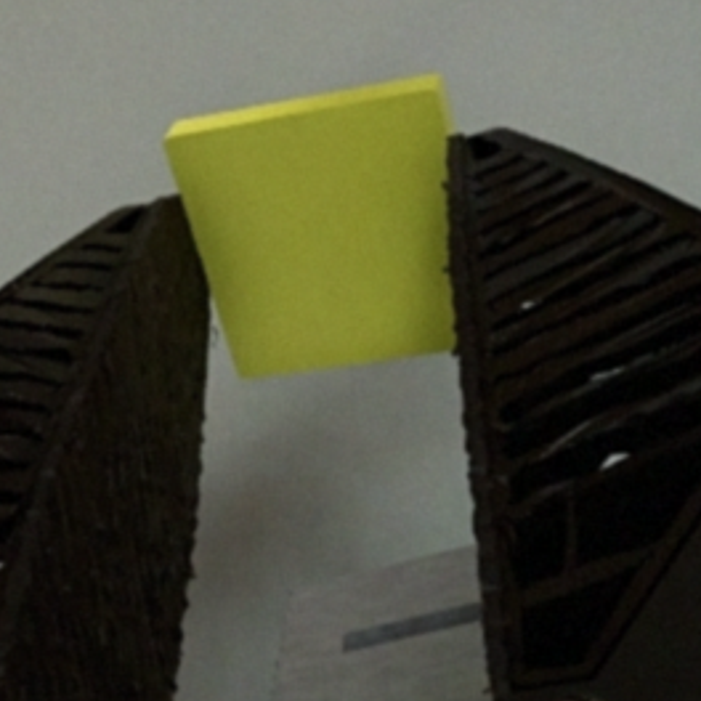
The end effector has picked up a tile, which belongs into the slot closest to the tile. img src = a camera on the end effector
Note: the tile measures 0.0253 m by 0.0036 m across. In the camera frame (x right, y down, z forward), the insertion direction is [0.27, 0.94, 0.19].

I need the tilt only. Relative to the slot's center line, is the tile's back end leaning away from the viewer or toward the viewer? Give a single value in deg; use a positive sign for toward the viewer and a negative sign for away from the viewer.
15

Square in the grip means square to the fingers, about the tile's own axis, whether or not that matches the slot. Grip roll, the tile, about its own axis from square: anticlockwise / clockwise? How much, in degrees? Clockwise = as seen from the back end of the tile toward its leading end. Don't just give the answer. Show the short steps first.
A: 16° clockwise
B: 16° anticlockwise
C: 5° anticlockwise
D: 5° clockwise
Across its leading end, its midline runs from [243, 370] to [501, 334]
Square in the fingers, that would run from [241, 376] to [502, 328]
So it's rolled about 5° clockwise
Answer: D

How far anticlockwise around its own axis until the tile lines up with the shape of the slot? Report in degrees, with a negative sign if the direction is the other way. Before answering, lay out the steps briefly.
Across its leading end, its midline runs from [243, 370] to [501, 334]
Matched to the slot, that would run from [239, 384] to [501, 321]
So it's rolled about 12° clockwise
Answer: 12

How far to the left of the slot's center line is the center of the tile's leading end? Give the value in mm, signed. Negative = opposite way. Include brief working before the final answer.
Leading end at [369, 353], slot at [478, 611]
Gap along the axis ≈ 26.5 mm
Pushed straight in, it lands at [440, 611]
Its miss has a component of 35.8 px to the left
Scale that way ≈ 10.44 px/mm
Offset = 35.8 / 10.44 = 3.4 mm
Answer: 3.4

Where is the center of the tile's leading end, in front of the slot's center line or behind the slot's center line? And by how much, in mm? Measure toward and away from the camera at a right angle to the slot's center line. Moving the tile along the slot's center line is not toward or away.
behind, 2.6 mm

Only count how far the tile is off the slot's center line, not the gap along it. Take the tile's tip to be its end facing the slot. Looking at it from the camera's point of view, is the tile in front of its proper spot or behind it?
behind
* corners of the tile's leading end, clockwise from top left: [247, 361], [503, 325], [499, 344], [239, 380]
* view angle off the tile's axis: 63°
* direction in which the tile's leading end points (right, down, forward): [0.26, 0.86, 0.44]
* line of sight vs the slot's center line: 69°
